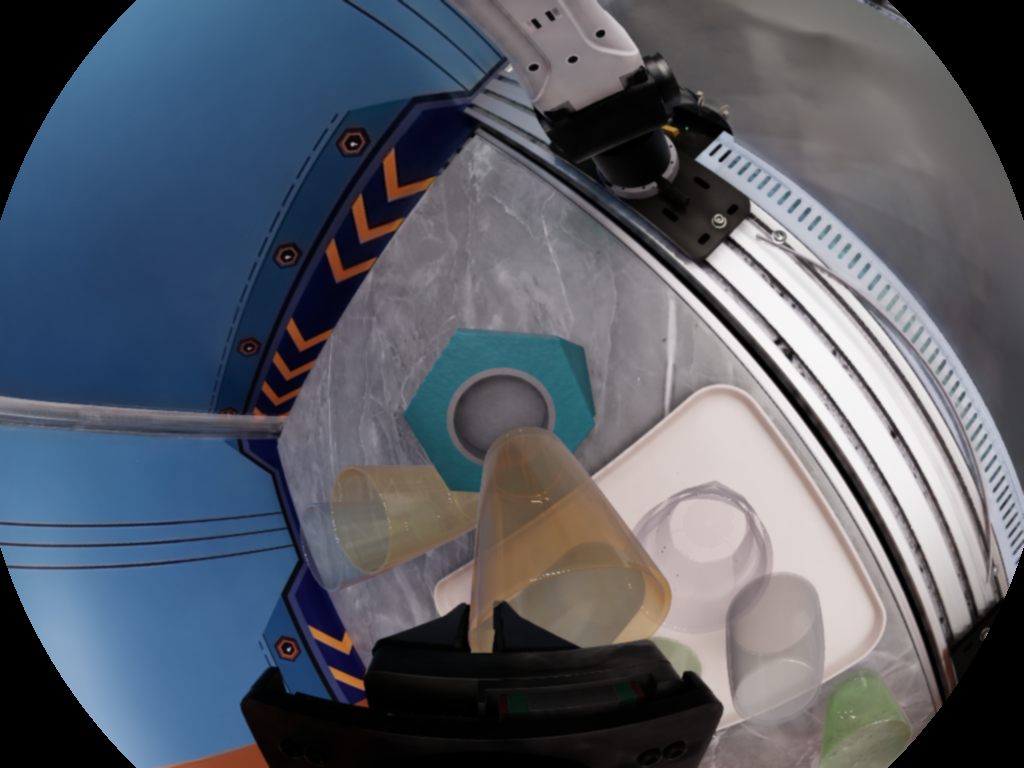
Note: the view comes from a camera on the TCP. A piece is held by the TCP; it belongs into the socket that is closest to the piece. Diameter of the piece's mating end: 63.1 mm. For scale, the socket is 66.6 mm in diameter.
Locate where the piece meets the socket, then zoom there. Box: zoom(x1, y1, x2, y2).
zoom(300, 300, 720, 720)
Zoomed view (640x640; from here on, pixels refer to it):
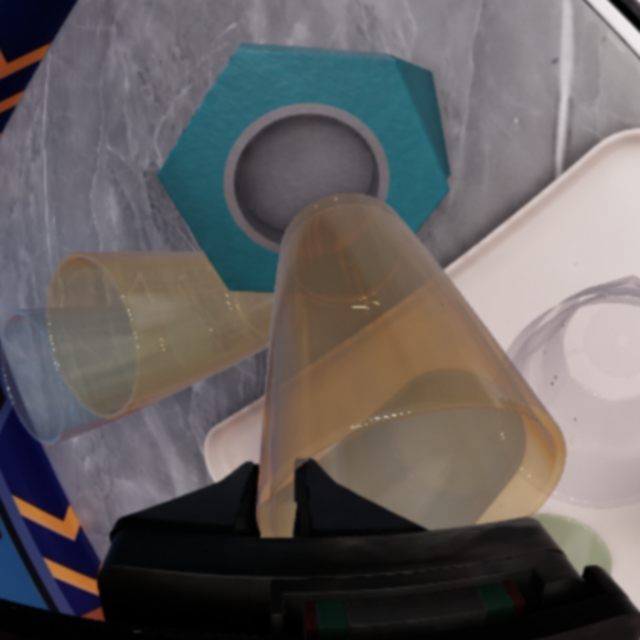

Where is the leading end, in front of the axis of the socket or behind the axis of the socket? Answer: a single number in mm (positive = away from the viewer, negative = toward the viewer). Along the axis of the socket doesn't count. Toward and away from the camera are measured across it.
31.9

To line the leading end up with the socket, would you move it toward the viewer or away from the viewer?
Toward

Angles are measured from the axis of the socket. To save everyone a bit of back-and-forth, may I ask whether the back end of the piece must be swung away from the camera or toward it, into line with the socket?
Toward

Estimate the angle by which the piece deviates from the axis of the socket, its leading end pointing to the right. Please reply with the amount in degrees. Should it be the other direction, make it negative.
-0.7

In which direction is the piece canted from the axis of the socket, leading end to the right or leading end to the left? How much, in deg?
0.7° left

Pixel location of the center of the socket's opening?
(307, 184)

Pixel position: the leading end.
(344, 250)

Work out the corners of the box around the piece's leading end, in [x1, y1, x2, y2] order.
[280, 191, 407, 302]

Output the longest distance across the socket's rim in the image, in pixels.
146

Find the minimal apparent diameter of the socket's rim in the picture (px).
134

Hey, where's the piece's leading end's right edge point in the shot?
(407, 234)

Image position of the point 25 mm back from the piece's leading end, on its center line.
(353, 279)

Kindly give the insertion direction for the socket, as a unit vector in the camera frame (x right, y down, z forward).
[-0.09, -0.28, 0.95]

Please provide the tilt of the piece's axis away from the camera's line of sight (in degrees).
31.4

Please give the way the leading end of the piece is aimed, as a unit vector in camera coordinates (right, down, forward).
[-0.11, -0.30, 0.95]

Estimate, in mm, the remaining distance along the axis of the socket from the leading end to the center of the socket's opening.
10.8 mm
